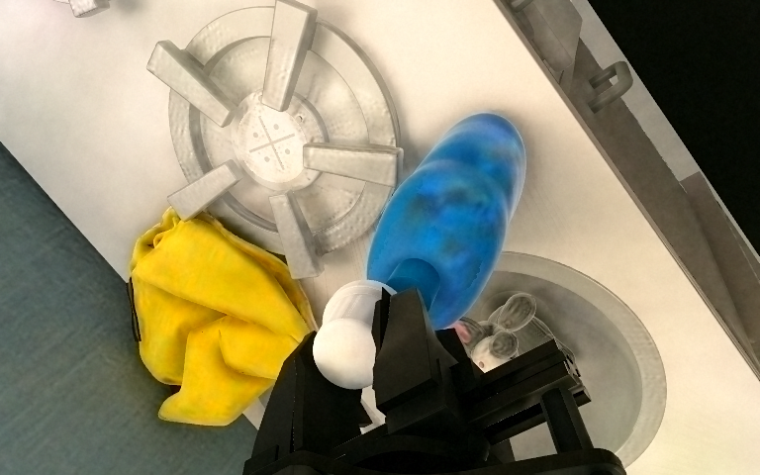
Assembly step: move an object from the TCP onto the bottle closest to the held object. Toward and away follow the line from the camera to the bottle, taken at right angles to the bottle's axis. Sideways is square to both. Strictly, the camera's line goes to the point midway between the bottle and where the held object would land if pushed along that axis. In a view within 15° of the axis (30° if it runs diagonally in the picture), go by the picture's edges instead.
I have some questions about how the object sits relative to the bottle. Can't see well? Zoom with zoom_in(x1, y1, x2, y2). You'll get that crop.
zoom_in(290, 230, 460, 400)
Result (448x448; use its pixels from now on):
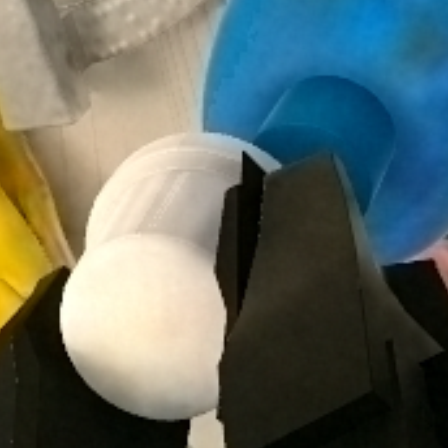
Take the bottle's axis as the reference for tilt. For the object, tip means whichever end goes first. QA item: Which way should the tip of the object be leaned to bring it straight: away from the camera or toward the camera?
The tip should be leaned 13° toward the camera.
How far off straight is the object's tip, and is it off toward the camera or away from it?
13°, away from the camera
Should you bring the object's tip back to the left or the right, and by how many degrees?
The right, 2°
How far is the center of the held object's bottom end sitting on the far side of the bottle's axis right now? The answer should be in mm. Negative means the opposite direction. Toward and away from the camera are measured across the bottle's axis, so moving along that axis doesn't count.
6.9
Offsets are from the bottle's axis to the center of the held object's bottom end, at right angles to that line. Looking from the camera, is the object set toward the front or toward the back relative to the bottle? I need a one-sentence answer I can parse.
It is set toward the back.
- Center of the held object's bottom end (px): (207, 237)
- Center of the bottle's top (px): (305, 182)
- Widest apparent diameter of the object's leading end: 227 px
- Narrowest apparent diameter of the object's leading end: 204 px
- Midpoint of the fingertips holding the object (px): (205, 264)
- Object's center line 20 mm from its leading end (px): (164, 316)
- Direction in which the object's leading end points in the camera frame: [0.20, -0.25, 0.95]
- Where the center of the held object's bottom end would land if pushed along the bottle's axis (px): (234, 195)
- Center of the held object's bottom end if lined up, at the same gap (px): (281, 225)
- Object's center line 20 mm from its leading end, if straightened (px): (139, 344)
